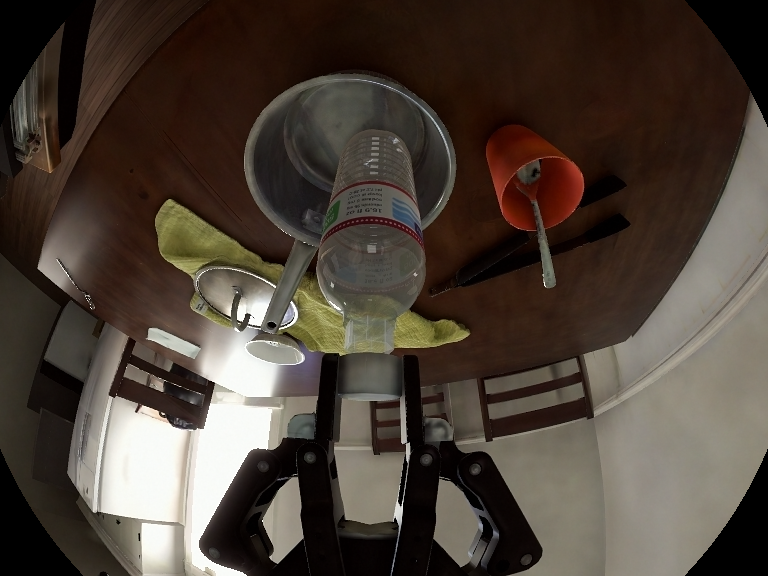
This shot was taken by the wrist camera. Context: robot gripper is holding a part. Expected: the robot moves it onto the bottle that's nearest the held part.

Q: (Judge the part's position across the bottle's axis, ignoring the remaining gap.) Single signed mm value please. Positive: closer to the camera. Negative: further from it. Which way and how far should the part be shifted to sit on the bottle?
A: -9.0

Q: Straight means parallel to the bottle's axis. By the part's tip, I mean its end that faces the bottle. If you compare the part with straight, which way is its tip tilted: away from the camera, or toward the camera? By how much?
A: Toward the camera, 6 degrees

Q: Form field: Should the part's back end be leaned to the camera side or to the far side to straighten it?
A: The back end should be leaned 6° to the camera side.

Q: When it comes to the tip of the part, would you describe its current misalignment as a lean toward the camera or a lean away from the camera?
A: Toward
